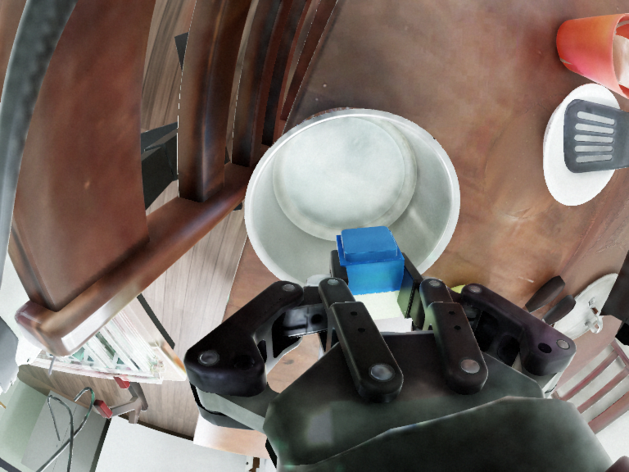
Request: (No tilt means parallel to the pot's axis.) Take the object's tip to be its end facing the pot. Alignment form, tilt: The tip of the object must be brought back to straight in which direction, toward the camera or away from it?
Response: The tip must be brought back 6° toward the camera.

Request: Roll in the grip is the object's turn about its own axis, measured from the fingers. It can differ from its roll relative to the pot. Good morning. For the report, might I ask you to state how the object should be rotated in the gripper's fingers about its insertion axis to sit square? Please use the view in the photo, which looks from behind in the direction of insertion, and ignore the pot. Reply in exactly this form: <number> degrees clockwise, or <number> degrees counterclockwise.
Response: 8 degrees clockwise

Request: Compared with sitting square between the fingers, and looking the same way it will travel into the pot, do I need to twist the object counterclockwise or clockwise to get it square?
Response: clockwise

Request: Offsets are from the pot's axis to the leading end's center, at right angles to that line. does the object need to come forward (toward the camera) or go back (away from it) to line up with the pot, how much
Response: forward, 6 mm

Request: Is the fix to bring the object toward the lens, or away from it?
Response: Toward the lens, 6 mm.
